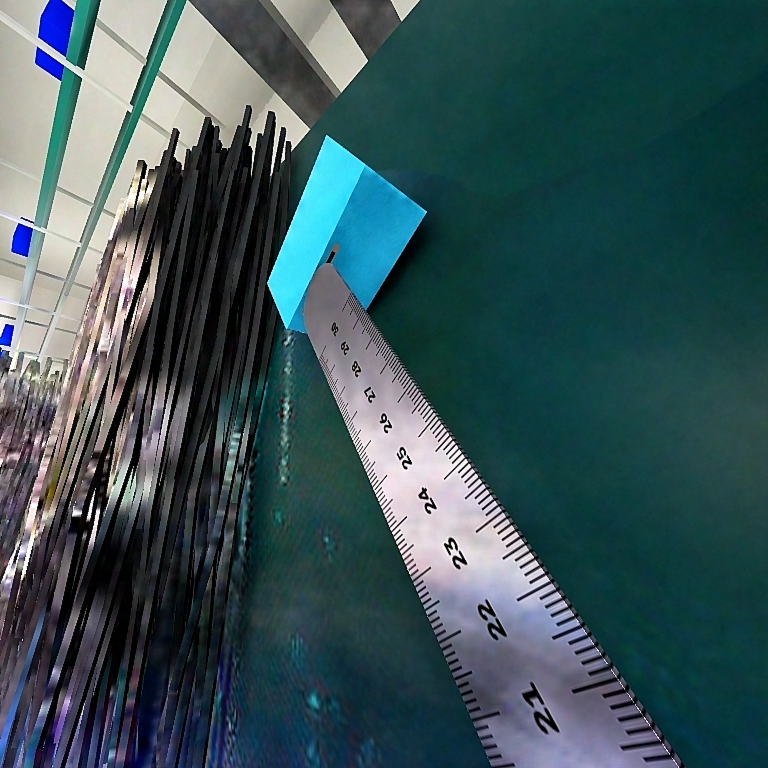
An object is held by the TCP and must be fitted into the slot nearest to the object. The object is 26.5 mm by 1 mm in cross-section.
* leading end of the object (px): (310, 283)
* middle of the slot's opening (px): (319, 281)
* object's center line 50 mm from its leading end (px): (354, 364)
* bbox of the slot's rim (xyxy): [304, 251, 335, 308]
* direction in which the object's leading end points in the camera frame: [-0.40, -0.67, 0.62]
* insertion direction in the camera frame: [-0.44, -0.71, 0.55]
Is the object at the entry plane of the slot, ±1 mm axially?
no
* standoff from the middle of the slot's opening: 8 mm
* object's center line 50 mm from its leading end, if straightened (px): (361, 372)
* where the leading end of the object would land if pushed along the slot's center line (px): (304, 273)
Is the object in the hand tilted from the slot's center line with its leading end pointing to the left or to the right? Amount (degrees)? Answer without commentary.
right, 0.6°
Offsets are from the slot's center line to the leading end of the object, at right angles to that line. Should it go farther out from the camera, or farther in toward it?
Farther out from the camera, 7 mm.
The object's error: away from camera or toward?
Toward the camera.
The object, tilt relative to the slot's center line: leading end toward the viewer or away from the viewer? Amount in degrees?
away, 4.9°
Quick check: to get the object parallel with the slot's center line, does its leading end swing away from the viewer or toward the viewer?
toward
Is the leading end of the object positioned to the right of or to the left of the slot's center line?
left
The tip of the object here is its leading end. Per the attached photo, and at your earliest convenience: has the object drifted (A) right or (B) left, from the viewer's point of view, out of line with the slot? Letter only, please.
B
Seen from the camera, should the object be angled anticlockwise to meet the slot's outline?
No
